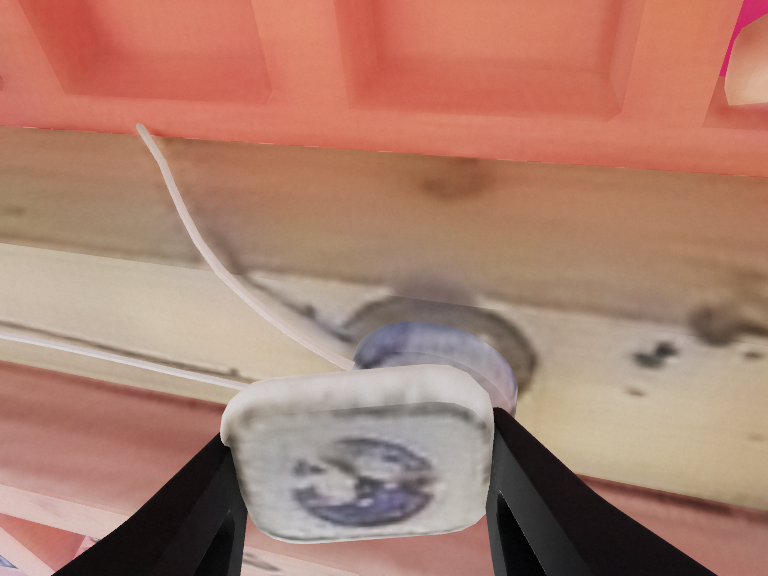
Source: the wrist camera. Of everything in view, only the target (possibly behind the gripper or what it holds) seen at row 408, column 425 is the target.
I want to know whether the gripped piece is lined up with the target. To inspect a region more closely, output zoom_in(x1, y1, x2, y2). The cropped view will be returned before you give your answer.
zoom_in(140, 136, 580, 576)
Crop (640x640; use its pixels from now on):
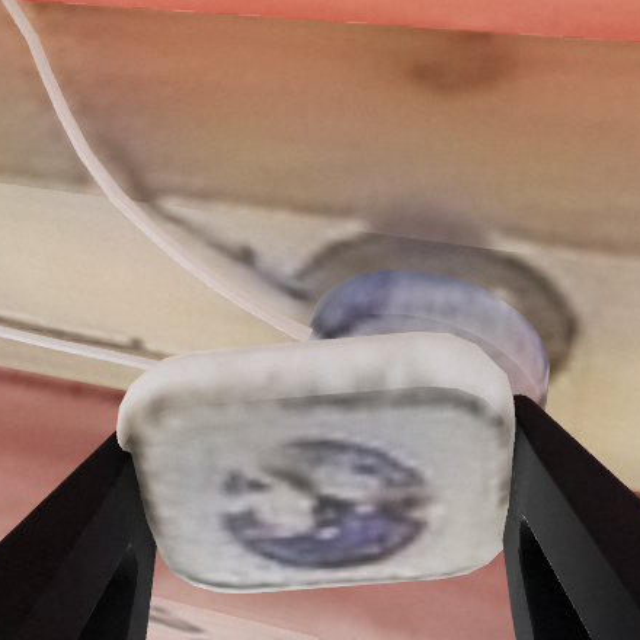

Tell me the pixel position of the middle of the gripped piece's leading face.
(325, 435)

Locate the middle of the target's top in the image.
(414, 396)

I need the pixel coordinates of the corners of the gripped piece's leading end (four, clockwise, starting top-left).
(122, 349), (493, 316), (496, 508), (189, 532)

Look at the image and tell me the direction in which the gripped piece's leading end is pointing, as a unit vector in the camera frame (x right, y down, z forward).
[-0.02, -0.60, 0.80]

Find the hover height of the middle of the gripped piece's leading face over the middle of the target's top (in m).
0.0129 m

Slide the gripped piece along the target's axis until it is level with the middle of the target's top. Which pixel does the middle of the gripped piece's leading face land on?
(350, 353)

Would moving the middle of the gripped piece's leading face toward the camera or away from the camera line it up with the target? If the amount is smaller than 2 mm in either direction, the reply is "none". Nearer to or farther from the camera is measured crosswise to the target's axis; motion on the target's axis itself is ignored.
away

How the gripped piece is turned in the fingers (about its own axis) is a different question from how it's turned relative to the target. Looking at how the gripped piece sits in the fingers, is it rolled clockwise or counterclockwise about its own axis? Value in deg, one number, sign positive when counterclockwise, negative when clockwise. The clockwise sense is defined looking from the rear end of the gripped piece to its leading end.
6

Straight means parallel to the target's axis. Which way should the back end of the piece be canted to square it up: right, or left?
It should be canted left.

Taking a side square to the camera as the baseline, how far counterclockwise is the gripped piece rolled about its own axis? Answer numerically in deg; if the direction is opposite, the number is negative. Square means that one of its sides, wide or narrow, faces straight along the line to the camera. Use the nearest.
7

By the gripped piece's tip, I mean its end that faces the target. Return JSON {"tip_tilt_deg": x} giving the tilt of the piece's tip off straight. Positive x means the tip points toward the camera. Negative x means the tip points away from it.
{"tip_tilt_deg": -12}

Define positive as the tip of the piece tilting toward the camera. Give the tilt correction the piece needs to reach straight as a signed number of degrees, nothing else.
12
